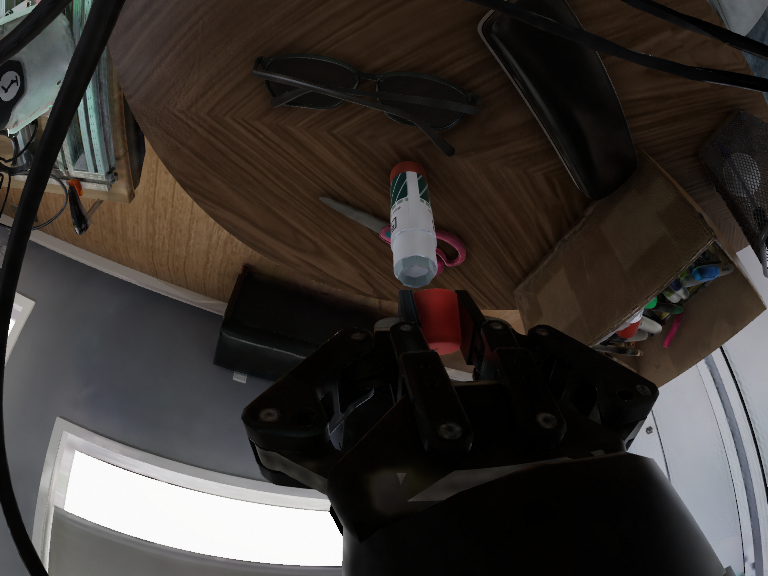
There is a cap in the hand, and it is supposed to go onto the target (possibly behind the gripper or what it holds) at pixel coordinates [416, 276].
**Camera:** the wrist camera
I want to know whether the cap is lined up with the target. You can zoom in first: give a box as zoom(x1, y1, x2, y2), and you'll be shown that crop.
zoom(370, 250, 490, 370)
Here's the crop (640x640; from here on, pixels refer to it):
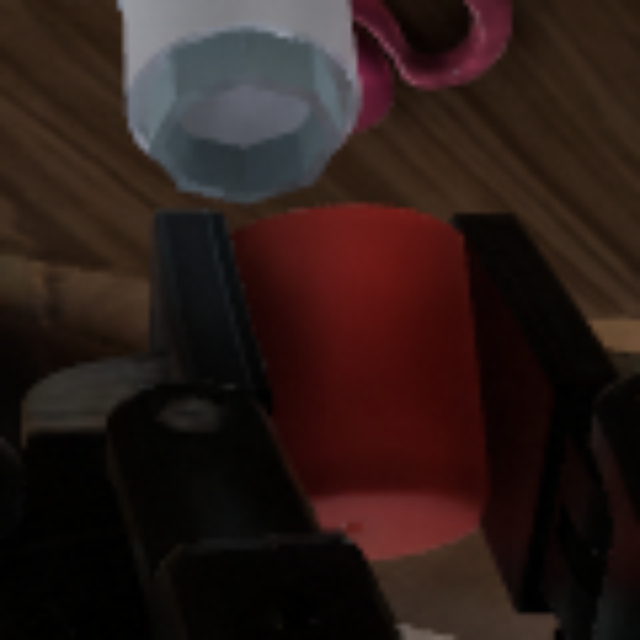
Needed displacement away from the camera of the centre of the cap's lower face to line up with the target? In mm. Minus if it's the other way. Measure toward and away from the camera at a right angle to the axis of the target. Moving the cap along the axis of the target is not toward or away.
-6.5
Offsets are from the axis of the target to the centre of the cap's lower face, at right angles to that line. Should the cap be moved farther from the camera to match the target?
No
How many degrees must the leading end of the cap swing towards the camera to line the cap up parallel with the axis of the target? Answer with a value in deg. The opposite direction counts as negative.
-13
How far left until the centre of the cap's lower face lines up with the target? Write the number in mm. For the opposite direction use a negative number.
+7.5
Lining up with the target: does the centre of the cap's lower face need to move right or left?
Left
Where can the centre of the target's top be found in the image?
[245, 142]
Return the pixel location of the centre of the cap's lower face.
[333, 264]
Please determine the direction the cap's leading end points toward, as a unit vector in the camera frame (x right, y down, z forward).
[-0.02, -0.89, 0.45]
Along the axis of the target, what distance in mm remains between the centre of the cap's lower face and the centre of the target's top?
10.9 mm
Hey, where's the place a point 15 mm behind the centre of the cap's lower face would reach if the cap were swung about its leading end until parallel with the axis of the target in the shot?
[346, 394]
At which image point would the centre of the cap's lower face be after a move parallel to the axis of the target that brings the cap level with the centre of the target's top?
[325, 179]
